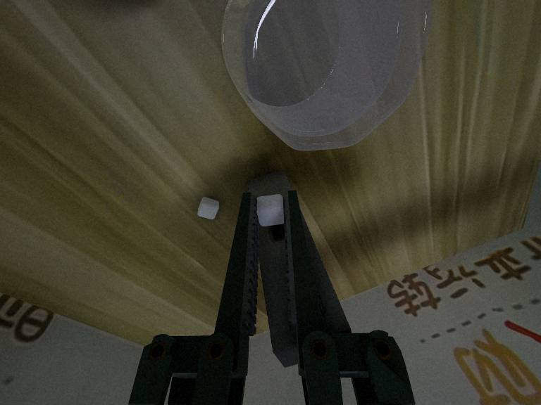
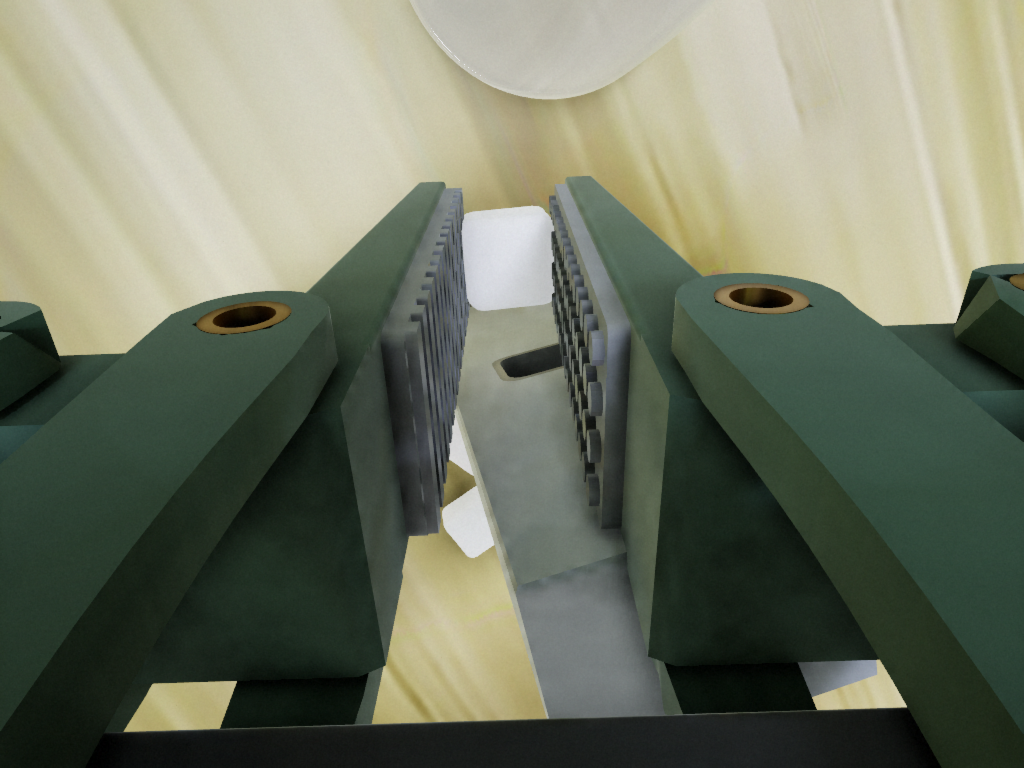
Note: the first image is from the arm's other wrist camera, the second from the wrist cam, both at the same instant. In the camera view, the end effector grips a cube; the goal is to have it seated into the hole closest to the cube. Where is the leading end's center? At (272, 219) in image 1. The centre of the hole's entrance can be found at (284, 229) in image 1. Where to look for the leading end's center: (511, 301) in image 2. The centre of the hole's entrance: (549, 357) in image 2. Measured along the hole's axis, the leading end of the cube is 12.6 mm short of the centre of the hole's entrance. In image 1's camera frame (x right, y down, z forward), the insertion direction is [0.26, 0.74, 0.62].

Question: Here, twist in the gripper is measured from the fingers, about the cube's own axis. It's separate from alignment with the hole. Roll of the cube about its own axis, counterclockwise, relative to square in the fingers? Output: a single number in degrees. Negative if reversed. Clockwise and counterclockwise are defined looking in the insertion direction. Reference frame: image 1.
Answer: 6
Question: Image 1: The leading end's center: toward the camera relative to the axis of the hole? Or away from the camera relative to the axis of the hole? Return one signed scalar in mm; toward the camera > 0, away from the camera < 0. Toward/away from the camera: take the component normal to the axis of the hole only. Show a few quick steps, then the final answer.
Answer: Image 1: leading end at (272, 219), hole at (284, 229)
Image 2: leading end at (511, 301), hole at (549, 357)
Let g be the gap along the axis, d the offset away from image 1's camera, and s the offset to the right in image 1
s ≈ -4.9 mm
In image 1 it looks 8.2 mm out along the axis: 0.7 g + 0.72 d + 0.02 s = 8.2
In image 2 it looks 11.6 mm out along the axis: 0.96 g + 0.27 d + 0.06 s = 11.6
Solving: g = 12.6 mm, d = -0.7 mm
Final answer: 0.7
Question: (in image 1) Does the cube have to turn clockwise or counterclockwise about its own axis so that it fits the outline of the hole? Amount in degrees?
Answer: counterclockwise, 5°
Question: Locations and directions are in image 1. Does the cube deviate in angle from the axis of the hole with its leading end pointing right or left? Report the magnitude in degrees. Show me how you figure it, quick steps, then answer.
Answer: Leading end at (272, 219)
10 mm back along its center line: (270, 208)
If it were straight, that would be at (268, 207)
The difference has a component of 2.0 px right
At about 1.68 px/mm, that's 2.0 / 1.68 = 1.2 mm
Its back end leans asin(1.2 / 10) = 7° that way, so its leading end points left
Final answer: left, 7°
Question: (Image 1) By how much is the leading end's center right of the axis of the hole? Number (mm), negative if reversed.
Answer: -4.9
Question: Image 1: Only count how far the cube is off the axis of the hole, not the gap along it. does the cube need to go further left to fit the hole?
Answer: no
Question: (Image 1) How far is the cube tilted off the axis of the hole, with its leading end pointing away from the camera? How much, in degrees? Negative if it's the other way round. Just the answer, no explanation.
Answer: 7
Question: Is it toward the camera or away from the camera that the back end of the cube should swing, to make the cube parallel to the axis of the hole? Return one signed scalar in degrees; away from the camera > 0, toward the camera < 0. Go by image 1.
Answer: 7
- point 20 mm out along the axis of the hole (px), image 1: (276, 207)
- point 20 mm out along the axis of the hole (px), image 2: (527, 254)
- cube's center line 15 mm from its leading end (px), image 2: (504, 218)
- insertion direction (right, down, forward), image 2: [0.22, 0.93, 0.31]
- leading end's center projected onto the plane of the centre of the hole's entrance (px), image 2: (526, 365)
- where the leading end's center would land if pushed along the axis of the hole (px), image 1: (277, 232)
